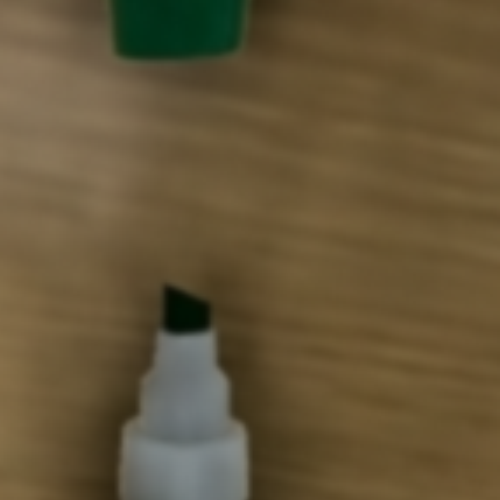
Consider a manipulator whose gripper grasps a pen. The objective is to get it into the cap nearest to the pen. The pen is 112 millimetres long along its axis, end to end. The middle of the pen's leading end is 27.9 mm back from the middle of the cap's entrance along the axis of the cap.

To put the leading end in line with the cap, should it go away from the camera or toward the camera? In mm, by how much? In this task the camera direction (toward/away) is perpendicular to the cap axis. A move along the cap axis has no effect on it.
Can't tell exactly from this view: somewhere between 6.0 mm toward and 11.0 mm away. A closer look or another angle would help.

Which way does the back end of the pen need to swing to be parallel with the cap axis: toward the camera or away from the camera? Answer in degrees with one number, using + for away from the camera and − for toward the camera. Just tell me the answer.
6

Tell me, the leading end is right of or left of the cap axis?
Right

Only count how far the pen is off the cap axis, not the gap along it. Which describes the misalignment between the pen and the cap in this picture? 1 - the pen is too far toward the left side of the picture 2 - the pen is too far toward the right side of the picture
2

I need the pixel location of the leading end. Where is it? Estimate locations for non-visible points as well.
(179, 284)

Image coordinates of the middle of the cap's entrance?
(177, 52)

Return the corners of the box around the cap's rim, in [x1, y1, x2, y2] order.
[120, 46, 234, 59]

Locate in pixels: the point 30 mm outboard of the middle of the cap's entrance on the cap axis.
(174, 294)

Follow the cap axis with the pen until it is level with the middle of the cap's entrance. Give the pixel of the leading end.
(183, 54)

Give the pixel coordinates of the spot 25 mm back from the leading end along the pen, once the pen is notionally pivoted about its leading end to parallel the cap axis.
(177, 461)
